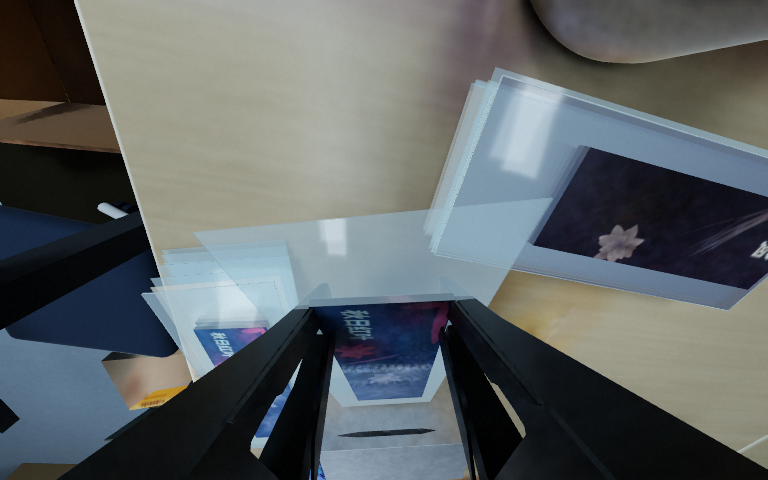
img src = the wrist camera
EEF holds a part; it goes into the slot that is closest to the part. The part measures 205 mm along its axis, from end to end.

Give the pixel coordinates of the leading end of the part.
(386, 404)
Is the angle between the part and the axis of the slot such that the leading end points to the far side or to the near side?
Far side
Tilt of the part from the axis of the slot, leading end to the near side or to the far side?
Far side
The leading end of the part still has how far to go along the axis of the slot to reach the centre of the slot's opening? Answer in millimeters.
1 mm
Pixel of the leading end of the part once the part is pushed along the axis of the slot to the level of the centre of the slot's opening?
(386, 405)
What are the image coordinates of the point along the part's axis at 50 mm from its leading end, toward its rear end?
(385, 389)
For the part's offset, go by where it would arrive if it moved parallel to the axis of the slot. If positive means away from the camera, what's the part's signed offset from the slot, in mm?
+20 mm
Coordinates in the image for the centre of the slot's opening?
(386, 433)
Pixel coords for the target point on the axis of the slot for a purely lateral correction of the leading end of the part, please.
(386, 432)
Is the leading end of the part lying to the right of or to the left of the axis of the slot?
Right
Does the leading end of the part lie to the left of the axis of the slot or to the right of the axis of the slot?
Right
